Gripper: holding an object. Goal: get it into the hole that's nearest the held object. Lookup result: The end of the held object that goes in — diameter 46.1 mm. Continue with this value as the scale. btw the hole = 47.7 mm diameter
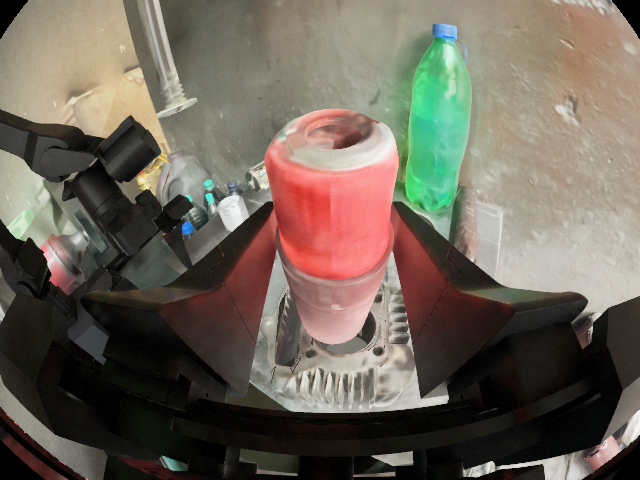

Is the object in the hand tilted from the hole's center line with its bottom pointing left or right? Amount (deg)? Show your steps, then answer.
Bottom at [333, 312]
50 mm back along its center line: [334, 282]
If it were straight, that would be at [326, 268]
The difference has a component of 6.1 px right
At about 1.82 px/mm, that's 6.1 / 1.82 = 3.4 mm
Its back end leans asin(3.4 / 50) = 4° that way, so its bottom points left
Answer: 4 degrees left
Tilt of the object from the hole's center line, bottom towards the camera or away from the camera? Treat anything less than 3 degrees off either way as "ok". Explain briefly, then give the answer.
If it were straight, the object would be seen about 30° from end-on
It's seen about 19° from end-on
Its back end leans 30 - 19 = 11° towards the camera, so its bottom points away from the camera
Answer: away
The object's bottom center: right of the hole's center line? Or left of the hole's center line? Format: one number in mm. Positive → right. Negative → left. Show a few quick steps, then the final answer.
Bottom at [333, 312], hole at [344, 325]
Gap along the axis ≈ 22.1 mm
Pushed straight in, it lands at [335, 326]
Its miss has a component of 9.3 px left
Scale that way ≈ 1.28 px/mm
Offset = 9.3 / 1.28 = 7.3 mm
Answer: -7.3
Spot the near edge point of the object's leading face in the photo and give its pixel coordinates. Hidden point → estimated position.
[336, 344]
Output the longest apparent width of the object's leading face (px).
65
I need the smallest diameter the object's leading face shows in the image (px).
60
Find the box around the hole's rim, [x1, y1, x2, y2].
[314, 300, 375, 353]
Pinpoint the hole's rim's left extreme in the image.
[314, 329]
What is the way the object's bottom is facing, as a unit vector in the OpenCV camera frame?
[0.04, 0.58, 0.82]
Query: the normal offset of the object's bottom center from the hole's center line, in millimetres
7.2
